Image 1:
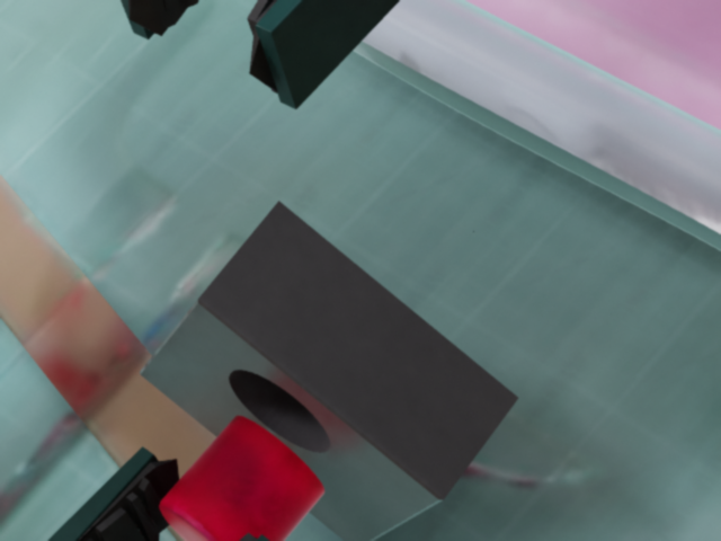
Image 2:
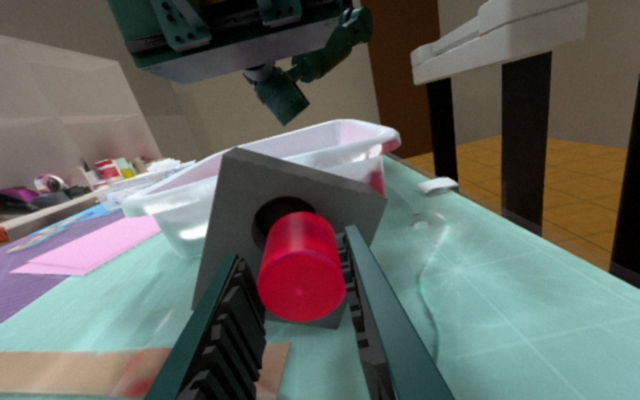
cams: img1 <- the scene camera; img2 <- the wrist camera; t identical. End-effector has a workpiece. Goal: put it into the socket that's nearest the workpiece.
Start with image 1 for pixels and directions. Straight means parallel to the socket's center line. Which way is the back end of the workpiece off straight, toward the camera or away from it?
Away from the camera, by 6°.
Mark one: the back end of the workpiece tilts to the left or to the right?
left
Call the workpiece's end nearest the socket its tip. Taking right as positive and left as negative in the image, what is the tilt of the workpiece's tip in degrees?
3°
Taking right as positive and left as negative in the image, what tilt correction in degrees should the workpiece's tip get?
-3°
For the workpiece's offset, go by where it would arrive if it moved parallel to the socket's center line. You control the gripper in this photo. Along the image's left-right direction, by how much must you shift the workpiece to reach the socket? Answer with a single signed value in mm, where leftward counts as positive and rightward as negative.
+6.6 mm
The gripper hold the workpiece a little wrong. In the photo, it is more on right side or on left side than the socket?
Right side
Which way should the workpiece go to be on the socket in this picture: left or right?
left
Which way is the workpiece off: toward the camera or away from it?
Away from the camera, 1.1 mm.
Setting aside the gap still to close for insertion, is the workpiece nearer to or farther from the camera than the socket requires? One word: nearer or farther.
farther
